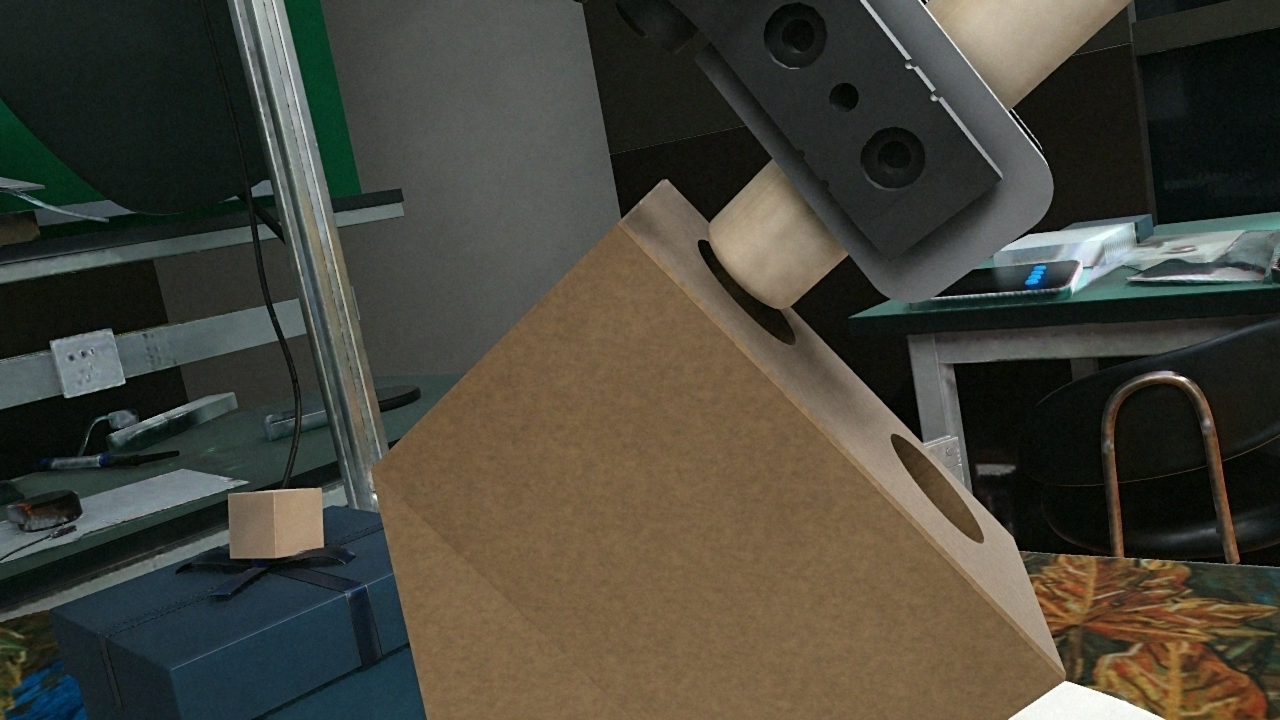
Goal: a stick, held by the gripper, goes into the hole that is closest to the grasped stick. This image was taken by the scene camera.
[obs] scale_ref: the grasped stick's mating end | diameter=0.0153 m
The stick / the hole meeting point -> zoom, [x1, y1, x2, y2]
[570, 0, 1050, 480]
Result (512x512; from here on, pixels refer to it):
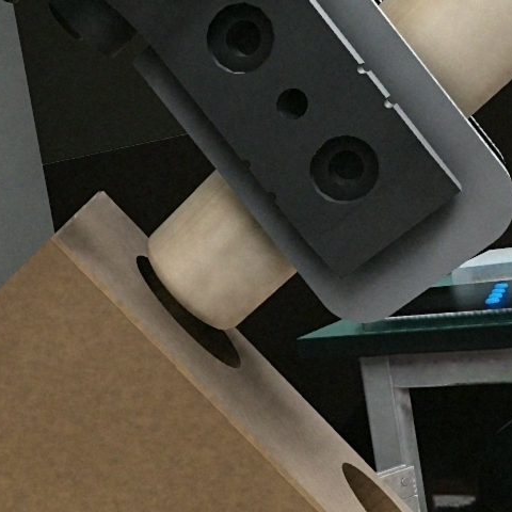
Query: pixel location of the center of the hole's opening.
(189, 311)
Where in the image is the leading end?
(185, 288)
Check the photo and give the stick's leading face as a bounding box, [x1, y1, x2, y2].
[140, 242, 229, 335]
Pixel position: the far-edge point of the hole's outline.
(199, 301)
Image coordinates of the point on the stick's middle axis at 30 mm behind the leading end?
(375, 107)
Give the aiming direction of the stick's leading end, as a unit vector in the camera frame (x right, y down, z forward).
[-0.66, 0.63, 0.40]
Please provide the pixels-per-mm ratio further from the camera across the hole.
1.6
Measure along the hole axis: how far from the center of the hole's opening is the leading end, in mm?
2.0 mm
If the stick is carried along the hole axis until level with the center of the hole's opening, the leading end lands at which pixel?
(173, 299)
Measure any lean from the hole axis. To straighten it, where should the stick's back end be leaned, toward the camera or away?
It should be leaned away from the camera.
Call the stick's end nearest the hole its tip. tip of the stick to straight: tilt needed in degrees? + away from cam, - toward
-6°
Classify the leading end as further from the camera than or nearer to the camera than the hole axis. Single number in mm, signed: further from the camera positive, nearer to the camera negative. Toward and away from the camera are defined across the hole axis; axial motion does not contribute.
-1.8
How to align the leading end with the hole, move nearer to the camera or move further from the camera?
Further
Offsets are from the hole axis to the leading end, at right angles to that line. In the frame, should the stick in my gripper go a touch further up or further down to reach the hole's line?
down
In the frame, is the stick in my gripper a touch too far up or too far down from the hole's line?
up
